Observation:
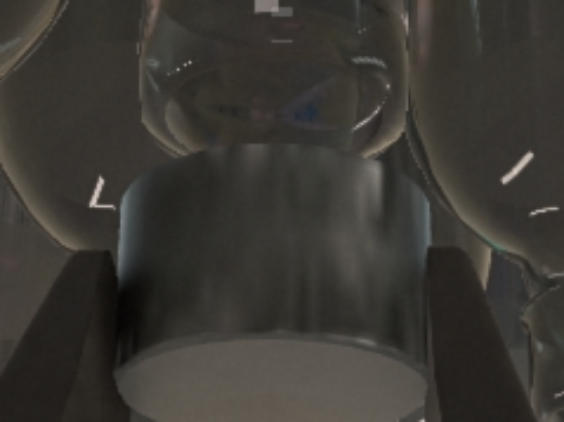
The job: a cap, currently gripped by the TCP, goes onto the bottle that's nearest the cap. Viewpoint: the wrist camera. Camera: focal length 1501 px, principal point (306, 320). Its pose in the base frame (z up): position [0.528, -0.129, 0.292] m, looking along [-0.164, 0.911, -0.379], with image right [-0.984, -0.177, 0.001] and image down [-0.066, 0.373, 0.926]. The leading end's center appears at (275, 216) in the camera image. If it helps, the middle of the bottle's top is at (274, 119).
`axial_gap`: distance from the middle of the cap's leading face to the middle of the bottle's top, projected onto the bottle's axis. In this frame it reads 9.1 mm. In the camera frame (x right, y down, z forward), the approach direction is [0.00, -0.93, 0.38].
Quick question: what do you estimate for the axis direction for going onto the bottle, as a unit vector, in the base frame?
[0.00, 0.00, -1.00]
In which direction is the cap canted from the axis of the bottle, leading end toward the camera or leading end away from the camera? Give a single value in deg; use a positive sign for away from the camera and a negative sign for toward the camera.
-0.8
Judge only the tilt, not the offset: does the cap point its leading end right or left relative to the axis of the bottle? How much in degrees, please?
Right, 0.3°
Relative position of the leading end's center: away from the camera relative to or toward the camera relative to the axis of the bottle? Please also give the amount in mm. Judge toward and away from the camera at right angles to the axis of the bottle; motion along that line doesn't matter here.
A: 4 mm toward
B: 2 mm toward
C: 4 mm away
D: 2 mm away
D
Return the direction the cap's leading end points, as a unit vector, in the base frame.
[0.00, -0.01, -1.00]
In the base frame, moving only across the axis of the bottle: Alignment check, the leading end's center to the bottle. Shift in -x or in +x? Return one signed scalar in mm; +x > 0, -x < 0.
0
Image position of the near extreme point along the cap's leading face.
(276, 143)
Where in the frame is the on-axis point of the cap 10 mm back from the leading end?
(274, 318)
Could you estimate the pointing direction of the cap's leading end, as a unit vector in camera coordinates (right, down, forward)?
[0.00, -0.93, 0.37]
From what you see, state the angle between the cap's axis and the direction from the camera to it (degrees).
64.6°
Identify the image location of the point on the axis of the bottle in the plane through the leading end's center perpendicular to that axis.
(273, 207)
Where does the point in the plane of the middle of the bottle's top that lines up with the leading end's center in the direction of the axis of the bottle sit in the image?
(276, 128)
